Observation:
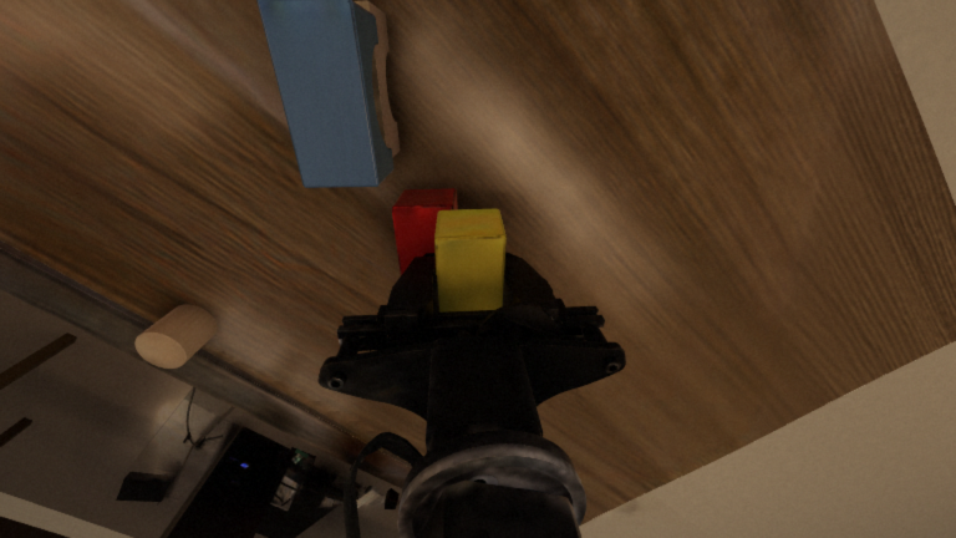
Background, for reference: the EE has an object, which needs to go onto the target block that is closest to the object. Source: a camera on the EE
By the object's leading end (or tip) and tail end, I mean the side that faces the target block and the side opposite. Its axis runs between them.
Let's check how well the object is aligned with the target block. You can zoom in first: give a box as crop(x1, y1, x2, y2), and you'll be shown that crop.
crop(320, 160, 550, 390)
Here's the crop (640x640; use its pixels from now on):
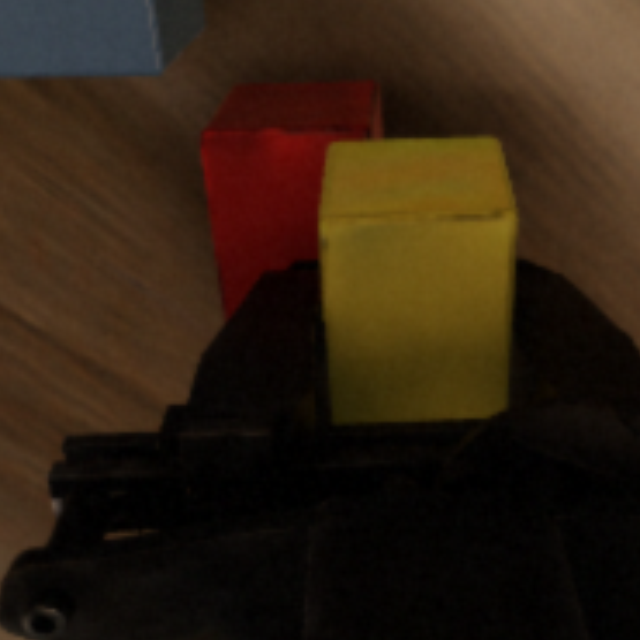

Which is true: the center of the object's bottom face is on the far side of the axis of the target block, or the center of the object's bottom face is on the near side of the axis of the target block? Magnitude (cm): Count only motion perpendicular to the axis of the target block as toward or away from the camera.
Near side, 0.53 cm

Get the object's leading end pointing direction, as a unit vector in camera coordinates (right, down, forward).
[-0.07, -0.53, 0.84]

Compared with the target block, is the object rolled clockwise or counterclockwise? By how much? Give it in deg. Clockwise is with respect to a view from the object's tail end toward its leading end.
Clockwise, 1°

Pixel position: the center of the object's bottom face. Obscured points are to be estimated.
x=413, y=289

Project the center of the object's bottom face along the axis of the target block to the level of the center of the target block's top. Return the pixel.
x=414, y=278

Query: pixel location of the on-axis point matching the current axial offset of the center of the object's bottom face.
x=295, y=296

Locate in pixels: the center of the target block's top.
x=298, y=284

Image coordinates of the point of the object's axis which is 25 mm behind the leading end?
x=420, y=369

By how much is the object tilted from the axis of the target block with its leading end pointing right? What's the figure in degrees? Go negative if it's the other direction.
-4

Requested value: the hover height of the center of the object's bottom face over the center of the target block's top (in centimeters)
0.49 cm

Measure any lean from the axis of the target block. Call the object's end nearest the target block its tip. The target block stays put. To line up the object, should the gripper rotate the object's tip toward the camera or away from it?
Rotate the tip 4° away from the camera.

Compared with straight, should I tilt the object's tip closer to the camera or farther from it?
Farther from the camera.

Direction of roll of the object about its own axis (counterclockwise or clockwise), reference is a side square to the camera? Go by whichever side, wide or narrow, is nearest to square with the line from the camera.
Clockwise

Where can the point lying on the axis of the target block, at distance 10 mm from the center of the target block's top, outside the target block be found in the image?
x=291, y=309
